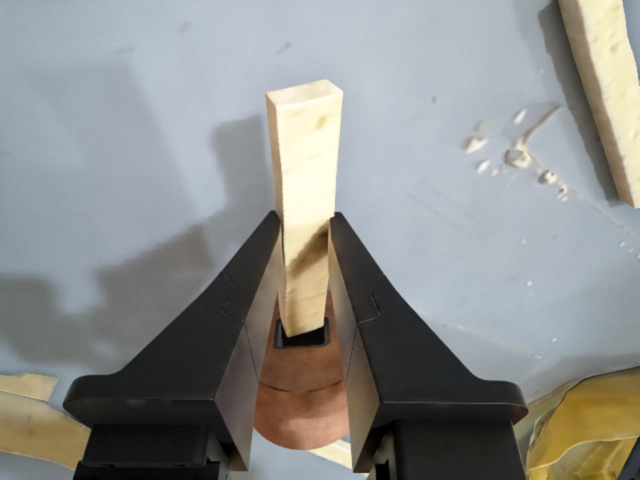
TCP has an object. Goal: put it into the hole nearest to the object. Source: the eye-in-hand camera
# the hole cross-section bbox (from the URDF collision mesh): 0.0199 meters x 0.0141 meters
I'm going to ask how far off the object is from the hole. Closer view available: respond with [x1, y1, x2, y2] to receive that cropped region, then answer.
[190, 160, 390, 360]
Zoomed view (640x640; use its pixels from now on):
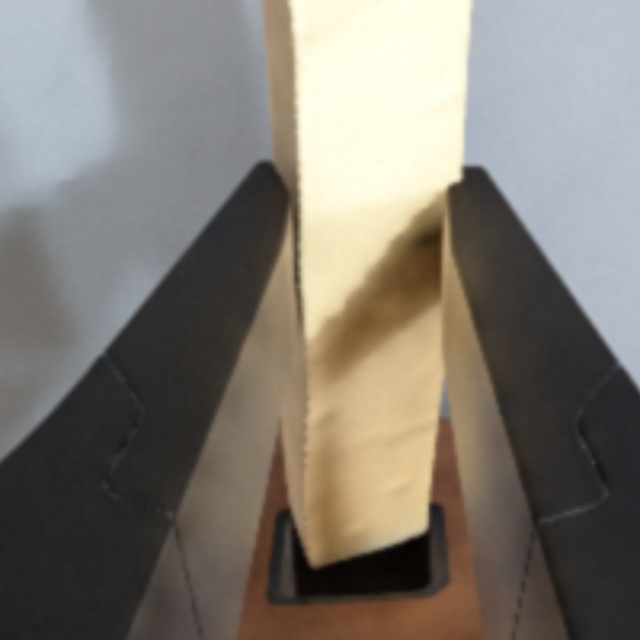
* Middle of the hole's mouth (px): [358, 552]
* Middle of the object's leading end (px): [356, 520]
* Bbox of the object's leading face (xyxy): [284, 469, 430, 575]
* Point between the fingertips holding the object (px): [374, 185]
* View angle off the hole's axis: 41.9°

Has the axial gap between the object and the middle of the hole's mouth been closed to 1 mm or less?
No
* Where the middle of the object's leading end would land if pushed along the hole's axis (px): [358, 547]

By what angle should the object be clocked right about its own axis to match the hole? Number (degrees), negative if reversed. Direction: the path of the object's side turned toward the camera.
-18.3

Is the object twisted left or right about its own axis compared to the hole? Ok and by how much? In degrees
Right, 18.3°

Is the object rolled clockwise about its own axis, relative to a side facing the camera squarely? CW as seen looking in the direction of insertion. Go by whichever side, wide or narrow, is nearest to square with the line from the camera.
No

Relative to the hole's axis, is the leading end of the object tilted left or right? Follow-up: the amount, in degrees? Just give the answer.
Left, 1.4°

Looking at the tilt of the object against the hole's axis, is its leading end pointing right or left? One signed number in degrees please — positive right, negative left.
-1.4

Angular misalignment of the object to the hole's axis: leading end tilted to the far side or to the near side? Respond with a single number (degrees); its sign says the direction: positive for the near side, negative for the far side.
-8.6

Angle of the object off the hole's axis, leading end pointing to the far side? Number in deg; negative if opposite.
+8.6

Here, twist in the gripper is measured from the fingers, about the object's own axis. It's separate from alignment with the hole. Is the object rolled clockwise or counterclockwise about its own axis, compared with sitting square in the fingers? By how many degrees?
Counterclockwise, 20.8°
